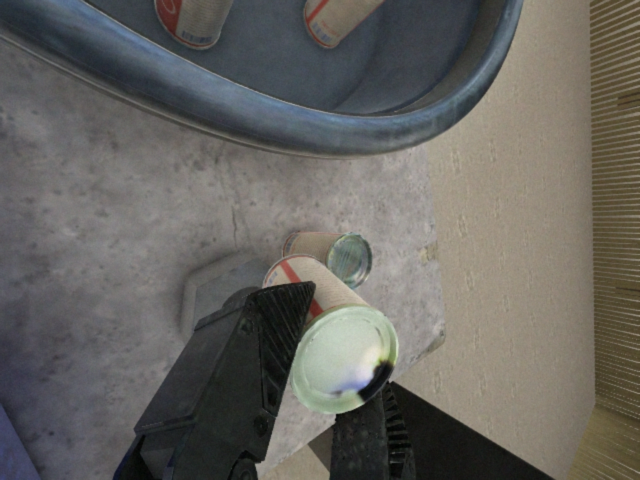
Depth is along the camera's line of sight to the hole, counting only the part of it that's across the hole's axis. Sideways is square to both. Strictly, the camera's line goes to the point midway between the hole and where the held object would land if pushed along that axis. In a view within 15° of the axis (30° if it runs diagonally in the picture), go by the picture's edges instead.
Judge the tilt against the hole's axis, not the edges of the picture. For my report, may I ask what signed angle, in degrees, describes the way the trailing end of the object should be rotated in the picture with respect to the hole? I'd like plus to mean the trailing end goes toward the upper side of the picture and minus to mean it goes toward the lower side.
+16°

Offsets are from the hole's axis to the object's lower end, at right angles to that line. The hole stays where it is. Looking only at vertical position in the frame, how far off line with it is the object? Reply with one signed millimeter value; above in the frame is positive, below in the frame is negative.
+37.5 mm

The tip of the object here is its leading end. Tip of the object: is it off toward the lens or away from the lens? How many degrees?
Away from the lens, 7°
